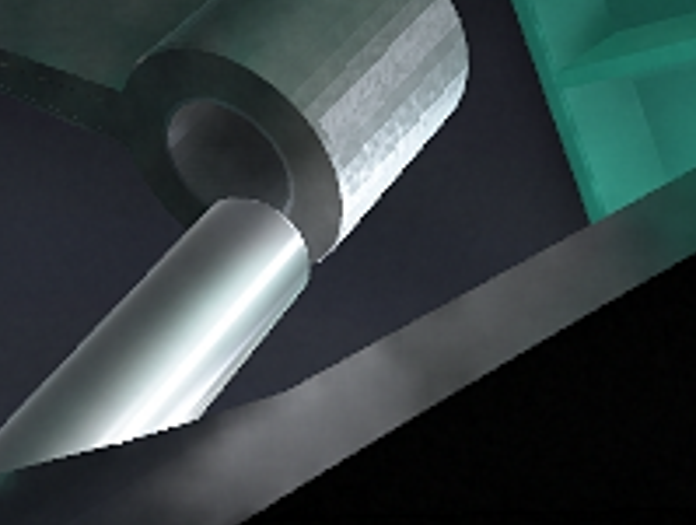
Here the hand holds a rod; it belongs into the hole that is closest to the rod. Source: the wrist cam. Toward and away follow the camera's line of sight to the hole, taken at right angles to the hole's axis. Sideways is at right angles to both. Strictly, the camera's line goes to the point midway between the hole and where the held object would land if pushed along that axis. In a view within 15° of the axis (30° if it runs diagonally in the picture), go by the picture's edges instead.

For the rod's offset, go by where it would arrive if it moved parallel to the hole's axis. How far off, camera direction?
3 mm too far from the camera.
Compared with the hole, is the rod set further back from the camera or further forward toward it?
Further back
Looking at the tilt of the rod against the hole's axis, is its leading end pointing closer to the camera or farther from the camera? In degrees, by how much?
Farther, 5 degrees
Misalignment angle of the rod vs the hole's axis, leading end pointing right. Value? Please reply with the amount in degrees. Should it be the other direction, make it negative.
-1
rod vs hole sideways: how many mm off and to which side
6 mm, right
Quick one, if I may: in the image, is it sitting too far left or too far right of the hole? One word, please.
right
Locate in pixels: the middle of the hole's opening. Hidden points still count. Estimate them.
(227, 164)
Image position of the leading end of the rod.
(261, 242)
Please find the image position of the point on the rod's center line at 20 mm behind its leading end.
(123, 398)
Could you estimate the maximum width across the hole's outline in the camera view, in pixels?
145 px
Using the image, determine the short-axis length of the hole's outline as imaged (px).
89 px
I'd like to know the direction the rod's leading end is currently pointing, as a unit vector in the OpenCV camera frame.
[0.53, -0.57, 0.63]
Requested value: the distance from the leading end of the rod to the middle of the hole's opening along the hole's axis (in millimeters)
1 mm
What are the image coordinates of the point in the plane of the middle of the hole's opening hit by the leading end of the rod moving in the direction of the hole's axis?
(269, 233)
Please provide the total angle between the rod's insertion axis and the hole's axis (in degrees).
5 degrees
